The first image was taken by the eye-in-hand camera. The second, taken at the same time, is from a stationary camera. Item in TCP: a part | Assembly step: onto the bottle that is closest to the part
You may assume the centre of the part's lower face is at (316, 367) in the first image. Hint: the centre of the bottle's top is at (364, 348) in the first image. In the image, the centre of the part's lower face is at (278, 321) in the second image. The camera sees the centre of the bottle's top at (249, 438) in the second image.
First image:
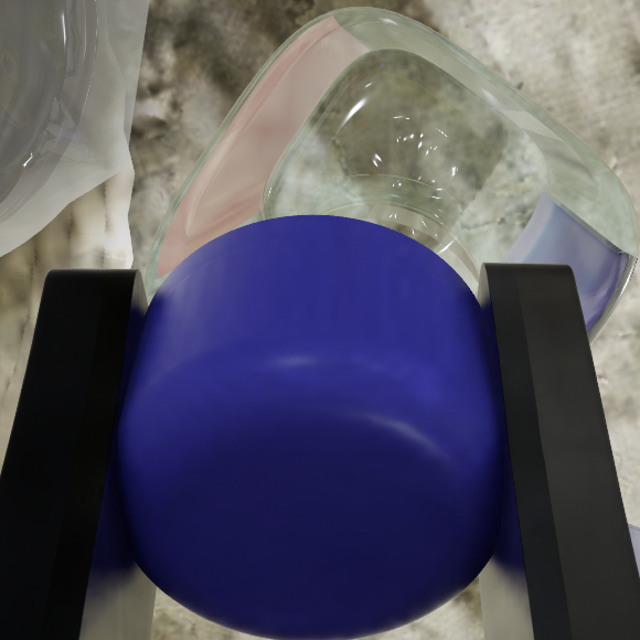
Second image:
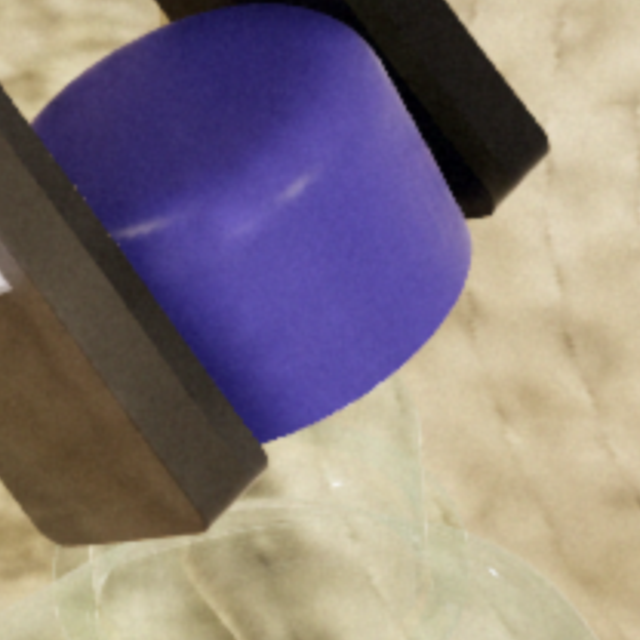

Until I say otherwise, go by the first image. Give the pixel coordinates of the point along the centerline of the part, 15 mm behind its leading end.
(312, 486)

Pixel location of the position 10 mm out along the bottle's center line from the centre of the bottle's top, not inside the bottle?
(357, 376)

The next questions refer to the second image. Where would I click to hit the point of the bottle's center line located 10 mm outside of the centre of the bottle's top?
(241, 342)

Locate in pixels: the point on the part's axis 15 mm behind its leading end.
(195, 165)

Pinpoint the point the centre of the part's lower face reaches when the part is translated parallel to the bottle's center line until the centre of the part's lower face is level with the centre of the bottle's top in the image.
(285, 411)

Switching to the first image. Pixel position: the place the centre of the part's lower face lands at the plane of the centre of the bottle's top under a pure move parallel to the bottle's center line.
(326, 342)

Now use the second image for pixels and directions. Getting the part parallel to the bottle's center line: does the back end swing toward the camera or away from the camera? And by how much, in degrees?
11 degrees toward

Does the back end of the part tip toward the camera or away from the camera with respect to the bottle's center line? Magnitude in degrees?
11 degrees away

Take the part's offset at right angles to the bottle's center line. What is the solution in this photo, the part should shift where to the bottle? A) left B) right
A

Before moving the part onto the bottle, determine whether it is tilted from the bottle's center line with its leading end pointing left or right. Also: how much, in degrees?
20 degrees right

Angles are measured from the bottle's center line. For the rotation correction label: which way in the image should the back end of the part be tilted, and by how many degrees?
Right, 20°

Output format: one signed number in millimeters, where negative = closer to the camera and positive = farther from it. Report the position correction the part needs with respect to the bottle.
-2.5

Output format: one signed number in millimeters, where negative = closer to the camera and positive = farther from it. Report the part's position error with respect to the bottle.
2.5

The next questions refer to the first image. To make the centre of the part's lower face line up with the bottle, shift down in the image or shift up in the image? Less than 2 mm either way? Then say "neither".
neither

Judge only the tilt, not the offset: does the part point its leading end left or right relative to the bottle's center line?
left

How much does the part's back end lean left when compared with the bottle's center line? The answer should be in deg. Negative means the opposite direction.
-5
